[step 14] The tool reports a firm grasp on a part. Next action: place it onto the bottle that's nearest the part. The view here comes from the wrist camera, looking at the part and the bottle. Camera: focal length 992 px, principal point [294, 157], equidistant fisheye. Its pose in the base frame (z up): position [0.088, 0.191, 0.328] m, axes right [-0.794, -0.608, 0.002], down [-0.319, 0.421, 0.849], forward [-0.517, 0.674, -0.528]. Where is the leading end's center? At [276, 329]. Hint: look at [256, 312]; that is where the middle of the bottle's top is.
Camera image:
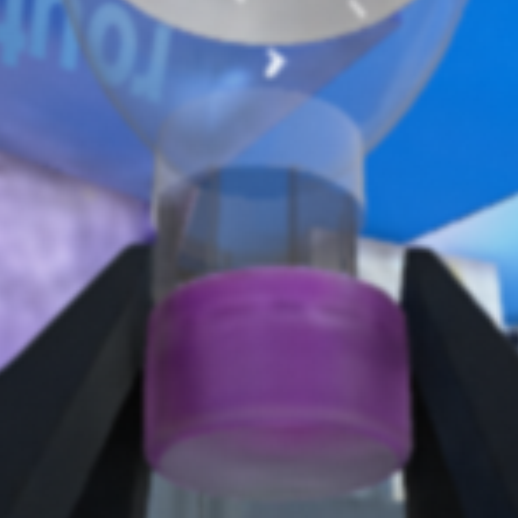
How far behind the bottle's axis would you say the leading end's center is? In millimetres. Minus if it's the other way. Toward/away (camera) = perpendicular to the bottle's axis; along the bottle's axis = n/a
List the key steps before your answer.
Leading end at [276, 329], bottle at [256, 312]
Gap along the axis ≈ 1.5 mm
Pushed straight on, it lands at [276, 317]
Its miss has a component of 5.2 px away from the viewer
Scale that way ≈ 3.32 px/mm
Offset = 5.2 / 3.32 = 1.6 mm
Answer: 1.6
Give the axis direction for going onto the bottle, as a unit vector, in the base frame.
[0.00, 0.00, -1.00]
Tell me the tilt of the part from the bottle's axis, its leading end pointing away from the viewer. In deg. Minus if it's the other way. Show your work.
If it were straight, the part would be seen about 68° from end-on
It's seen about 64° from end-on
Its tail end leans 68 - 64 = 4° toward the viewer, so its leading end points away from the viewer
Answer: 4
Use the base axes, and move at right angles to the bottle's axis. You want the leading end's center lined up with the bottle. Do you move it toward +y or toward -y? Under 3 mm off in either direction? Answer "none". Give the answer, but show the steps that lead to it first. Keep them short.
Move to the right ≈ -2.4 mm, along [-0.81, -0.58, 0.00]
Move away from the viewer ≈ -1.6 mm, along [-0.58, 0.81, 0.00]
y: -2.4 × -0.58 + -1.6 × 0.81 = 0.1 mm
Answer: none
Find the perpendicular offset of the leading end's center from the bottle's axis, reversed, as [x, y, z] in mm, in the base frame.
[2.9, 0.1, 0.0]
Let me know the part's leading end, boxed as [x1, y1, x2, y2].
[147, 265, 406, 379]
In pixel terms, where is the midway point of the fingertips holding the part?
[279, 284]
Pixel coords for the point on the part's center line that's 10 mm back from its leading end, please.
[277, 408]
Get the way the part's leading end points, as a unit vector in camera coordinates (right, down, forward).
[-0.02, -0.81, 0.59]
